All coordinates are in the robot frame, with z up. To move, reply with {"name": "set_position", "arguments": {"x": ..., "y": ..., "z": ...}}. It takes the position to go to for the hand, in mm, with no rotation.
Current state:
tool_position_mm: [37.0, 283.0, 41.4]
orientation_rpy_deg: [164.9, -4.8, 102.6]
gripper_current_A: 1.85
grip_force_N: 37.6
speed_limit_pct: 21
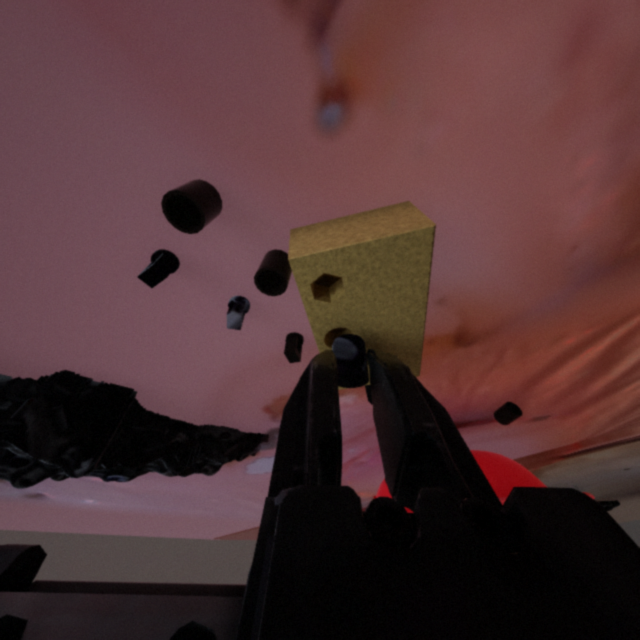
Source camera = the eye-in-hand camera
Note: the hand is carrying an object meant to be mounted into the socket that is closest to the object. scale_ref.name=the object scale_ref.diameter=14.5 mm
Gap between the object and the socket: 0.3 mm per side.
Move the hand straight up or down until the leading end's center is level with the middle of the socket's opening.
{"name": "set_position", "arguments": {"x": 37.0, "y": 283.0, "z": 35.0}}
